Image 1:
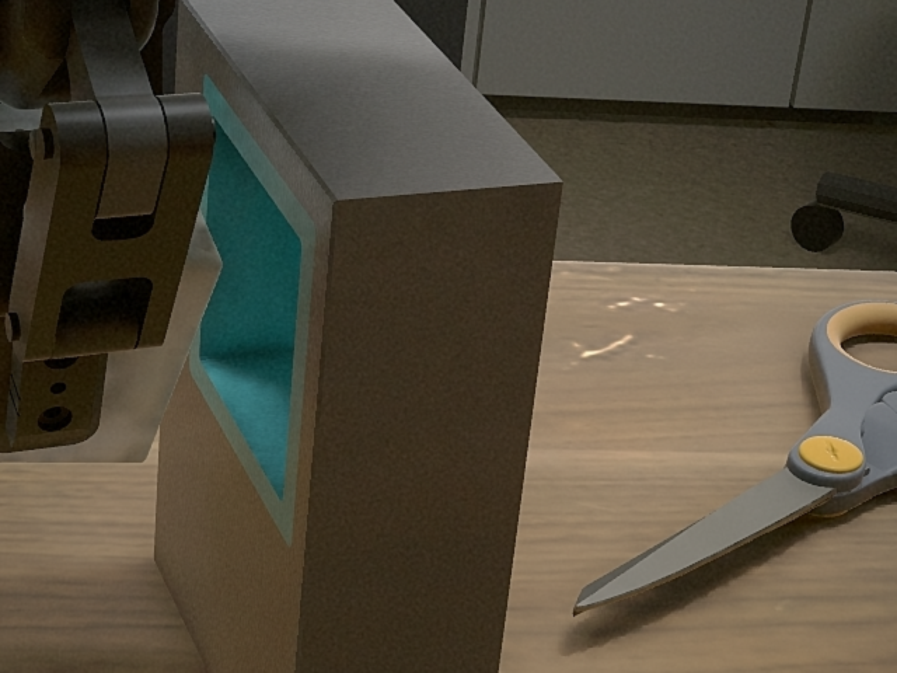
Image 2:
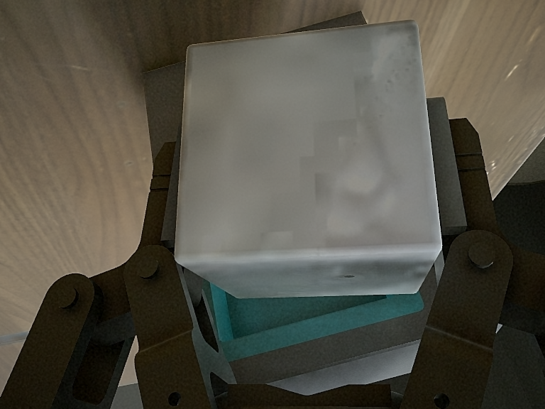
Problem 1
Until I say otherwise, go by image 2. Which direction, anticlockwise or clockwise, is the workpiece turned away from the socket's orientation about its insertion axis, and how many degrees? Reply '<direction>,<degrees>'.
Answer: clockwise,14

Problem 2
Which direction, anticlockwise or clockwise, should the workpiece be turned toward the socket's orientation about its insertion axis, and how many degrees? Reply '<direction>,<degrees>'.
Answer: anticlockwise,14

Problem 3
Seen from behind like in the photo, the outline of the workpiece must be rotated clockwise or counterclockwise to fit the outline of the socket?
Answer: counterclockwise

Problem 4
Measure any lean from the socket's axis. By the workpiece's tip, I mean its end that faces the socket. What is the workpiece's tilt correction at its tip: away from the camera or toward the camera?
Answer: The tip needs 10° toward the camera.

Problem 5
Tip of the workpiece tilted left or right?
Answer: Right

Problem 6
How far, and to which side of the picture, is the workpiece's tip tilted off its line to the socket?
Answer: 3° to the right

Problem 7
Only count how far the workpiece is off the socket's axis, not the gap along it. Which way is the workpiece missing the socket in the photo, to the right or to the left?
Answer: It's missing it to the right.

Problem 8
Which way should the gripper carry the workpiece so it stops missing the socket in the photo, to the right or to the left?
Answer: It should carry it to the left.

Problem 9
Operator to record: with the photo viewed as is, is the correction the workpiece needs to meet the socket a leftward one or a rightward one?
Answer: Leftward
